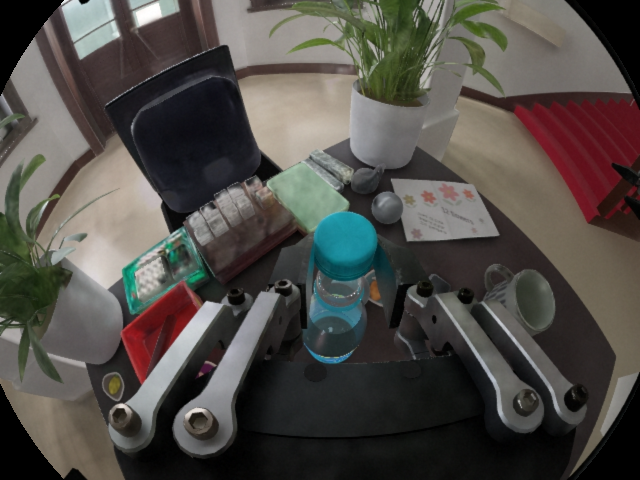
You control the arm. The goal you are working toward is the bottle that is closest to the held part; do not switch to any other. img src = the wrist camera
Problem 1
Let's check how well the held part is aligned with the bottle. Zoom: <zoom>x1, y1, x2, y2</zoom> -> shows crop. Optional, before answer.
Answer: <zoom>260, 180, 410, 330</zoom>
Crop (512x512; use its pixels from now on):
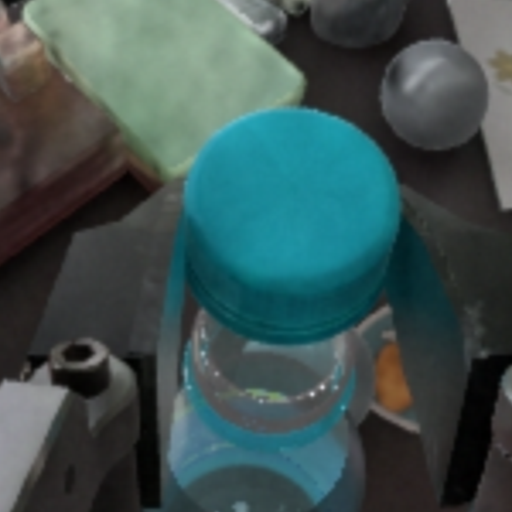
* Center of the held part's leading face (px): [285, 248]
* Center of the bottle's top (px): [275, 334]
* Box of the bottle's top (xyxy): [198, 264, 353, 408]
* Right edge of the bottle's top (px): [353, 346]
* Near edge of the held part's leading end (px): [269, 346]
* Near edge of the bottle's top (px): [263, 408]
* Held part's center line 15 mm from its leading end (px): [293, 198]
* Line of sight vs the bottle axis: 23°
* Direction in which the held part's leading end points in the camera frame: [0.02, 0.50, 0.86]
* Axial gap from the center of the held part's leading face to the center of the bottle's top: 7.4 mm
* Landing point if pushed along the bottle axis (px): [282, 270]
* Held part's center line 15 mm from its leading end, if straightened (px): [293, 196]

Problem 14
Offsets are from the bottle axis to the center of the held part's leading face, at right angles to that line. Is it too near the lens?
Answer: No

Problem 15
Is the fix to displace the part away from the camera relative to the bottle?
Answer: No

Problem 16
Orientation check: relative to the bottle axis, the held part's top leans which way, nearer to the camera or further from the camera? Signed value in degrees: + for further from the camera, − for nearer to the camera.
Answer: -1

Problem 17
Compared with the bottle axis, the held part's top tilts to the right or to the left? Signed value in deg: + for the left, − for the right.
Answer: 0
